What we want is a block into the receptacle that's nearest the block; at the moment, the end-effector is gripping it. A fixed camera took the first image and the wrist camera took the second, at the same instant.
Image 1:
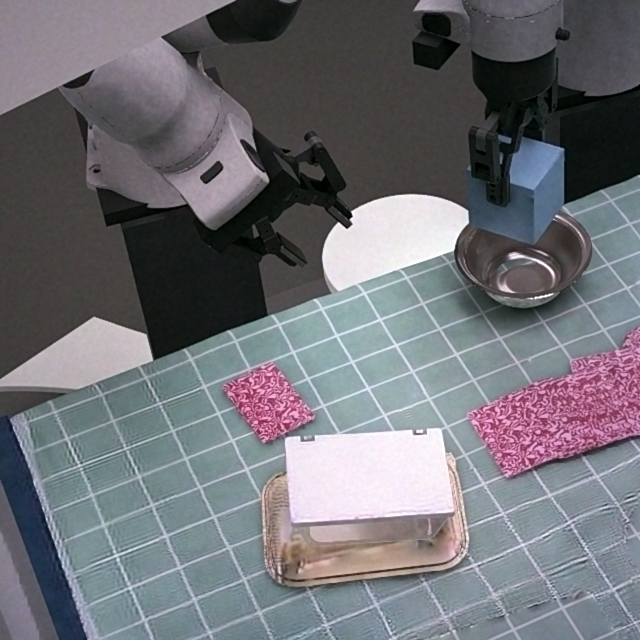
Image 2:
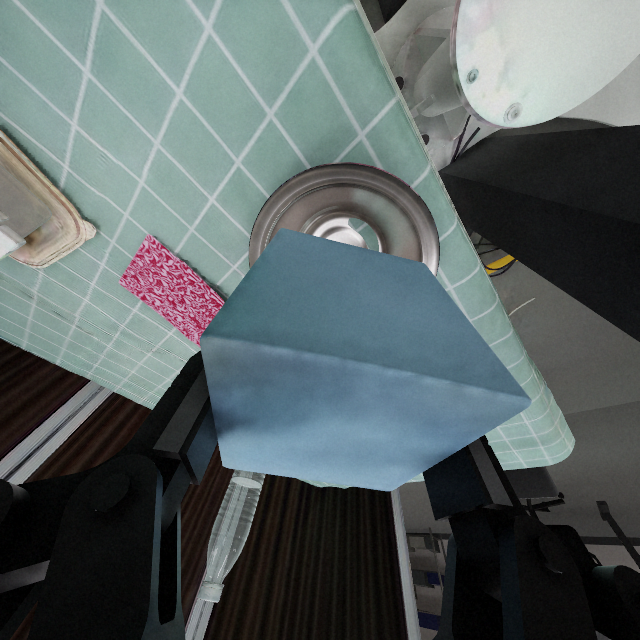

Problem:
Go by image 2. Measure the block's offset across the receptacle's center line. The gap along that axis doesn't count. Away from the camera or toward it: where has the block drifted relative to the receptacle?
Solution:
Toward it
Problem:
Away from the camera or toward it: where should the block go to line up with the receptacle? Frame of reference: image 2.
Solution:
Away from it
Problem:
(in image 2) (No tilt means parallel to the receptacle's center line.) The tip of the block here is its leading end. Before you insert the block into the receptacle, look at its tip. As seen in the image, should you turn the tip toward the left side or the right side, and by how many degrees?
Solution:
The right side, 3 degrees
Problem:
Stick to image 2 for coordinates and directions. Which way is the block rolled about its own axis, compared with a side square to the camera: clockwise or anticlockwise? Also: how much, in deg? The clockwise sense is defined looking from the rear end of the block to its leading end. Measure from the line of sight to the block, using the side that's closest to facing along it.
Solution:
14° clockwise
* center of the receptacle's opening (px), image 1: [522, 250]
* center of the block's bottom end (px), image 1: [516, 214]
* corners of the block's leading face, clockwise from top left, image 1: [499, 184], [564, 203], [534, 245], [467, 225]
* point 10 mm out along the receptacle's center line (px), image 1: [522, 242]
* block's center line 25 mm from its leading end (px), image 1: [516, 194]
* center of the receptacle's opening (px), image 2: [339, 277]
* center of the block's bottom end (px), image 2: [335, 308]
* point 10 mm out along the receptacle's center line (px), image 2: [338, 283]
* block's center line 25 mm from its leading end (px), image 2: [334, 340]
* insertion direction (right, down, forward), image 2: [0.12, -0.62, 0.78]
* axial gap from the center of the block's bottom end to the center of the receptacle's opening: 0.0477 m
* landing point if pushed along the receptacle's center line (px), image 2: [339, 270]
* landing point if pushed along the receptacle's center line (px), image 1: [517, 249]
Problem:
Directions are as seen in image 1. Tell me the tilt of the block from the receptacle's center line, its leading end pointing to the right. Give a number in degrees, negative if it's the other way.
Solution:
-1
